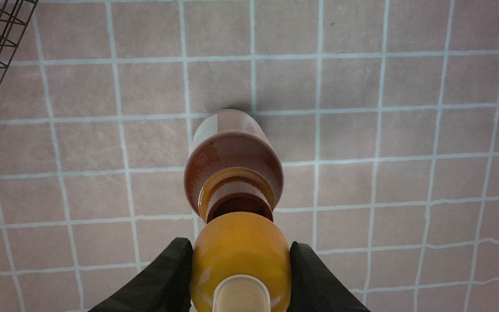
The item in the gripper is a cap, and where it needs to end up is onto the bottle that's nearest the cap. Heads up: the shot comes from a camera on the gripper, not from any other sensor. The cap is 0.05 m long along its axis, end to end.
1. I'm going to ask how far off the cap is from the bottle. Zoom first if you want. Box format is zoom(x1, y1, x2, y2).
zoom(150, 132, 330, 312)
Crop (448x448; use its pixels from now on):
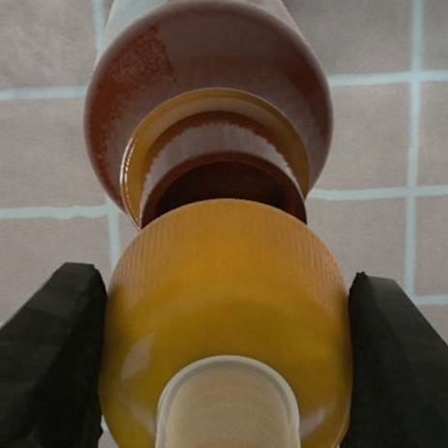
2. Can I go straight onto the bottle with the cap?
No. Swing the cap's back end 5 degrees right, pivoting on its leading end. Move the cap 5.2 mm toward the camera. Then slide it straight on.
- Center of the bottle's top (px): (224, 229)
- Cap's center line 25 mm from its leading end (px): (223, 432)
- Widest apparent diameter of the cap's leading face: 240 px
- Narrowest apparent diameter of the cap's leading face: 211 px
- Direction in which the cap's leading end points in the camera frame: [0.00, -0.27, 0.96]
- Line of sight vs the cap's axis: 31 degrees
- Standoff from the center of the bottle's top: 12.6 mm
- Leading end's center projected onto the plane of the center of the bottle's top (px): (222, 262)
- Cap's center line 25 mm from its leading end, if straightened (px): (242, 430)
